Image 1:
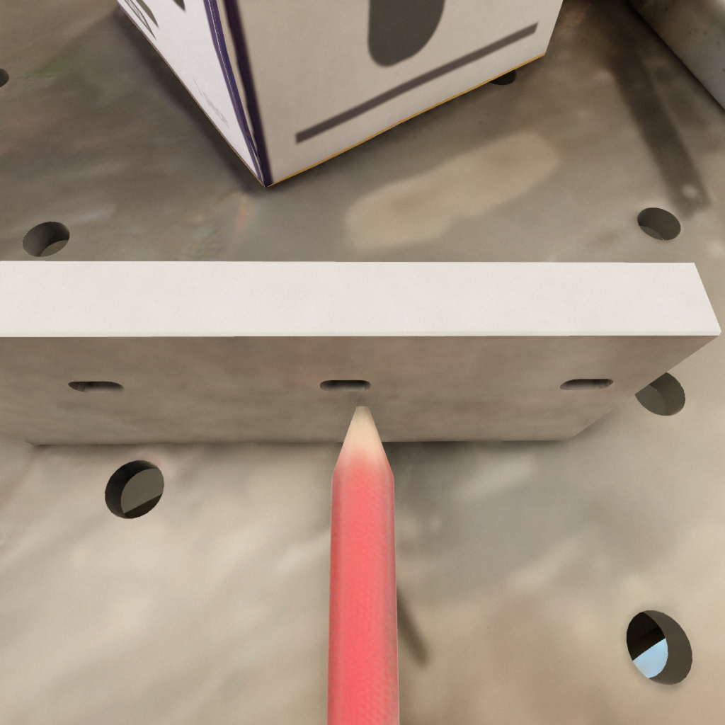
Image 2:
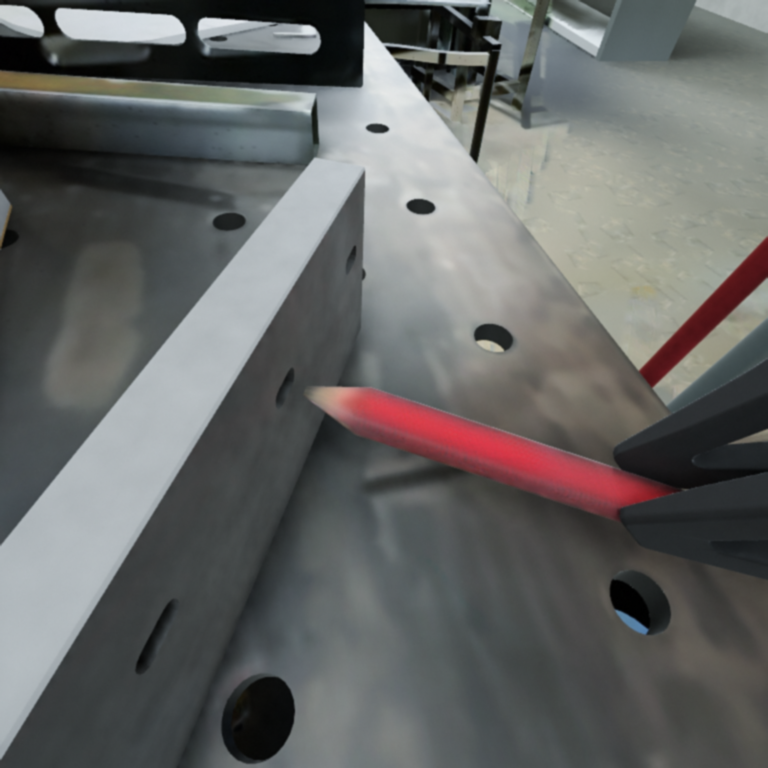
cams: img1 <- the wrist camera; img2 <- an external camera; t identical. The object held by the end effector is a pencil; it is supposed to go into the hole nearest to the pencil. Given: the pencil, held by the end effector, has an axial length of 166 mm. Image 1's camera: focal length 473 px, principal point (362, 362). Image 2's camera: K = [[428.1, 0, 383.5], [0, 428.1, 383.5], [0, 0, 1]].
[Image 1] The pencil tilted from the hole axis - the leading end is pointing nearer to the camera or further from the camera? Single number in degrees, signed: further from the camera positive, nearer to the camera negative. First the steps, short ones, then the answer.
If it were straight, the pencil would be seen about 69° from end-on
It's seen about 76° from end-on
Its rear end leans 76 - 69 = 7° further from the camera, so its leading end points nearer to the camera
Answer: -7
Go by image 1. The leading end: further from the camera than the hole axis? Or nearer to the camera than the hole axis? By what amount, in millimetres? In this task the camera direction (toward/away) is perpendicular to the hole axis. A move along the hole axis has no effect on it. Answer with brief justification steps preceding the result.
Image 1: leading end at (362, 406), hole at (345, 385)
Image 2: leading end at (305, 391), hole at (285, 388)
Let g be the gap along the axis, d the offset away from image 1's camera, and s the offset to the right in image 1
s ≈ 3.6 mm
In image 1 it looks 4.6 mm out along the axis: 0.92 g + 0.39 d - 0.01 s = 4.6
In image 2 it looks -0.5 mm across the axis (down is positive): 0.55 d - 0.83 s = -0.5
Solving: g = 3.1 mm, d = 4.5 mm
Answer: Further, 4.5 mm
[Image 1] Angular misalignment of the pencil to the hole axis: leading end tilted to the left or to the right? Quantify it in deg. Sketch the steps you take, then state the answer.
Leading end at (362, 406)
50 mm back along its center line: (363, 674)
If it were straight, that would be at (367, 682)
The difference has a component of 3.4 px to the left
At about 5.66 px/mm, that's 3.4 / 5.66 = 0.6 mm
Its rear end leans asin(0.6 / 50) = 1° that way, so its leading end points to the right
Answer: Right, 1°
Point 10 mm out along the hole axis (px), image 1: (345, 431)
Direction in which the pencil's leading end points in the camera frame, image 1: [0.00, -0.94, 0.33]
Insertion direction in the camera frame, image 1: [-0.02, -0.90, 0.44]
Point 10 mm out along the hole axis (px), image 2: (326, 398)
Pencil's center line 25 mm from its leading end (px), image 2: (402, 423)
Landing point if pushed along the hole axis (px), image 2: (293, 388)
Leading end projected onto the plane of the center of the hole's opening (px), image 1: (362, 393)
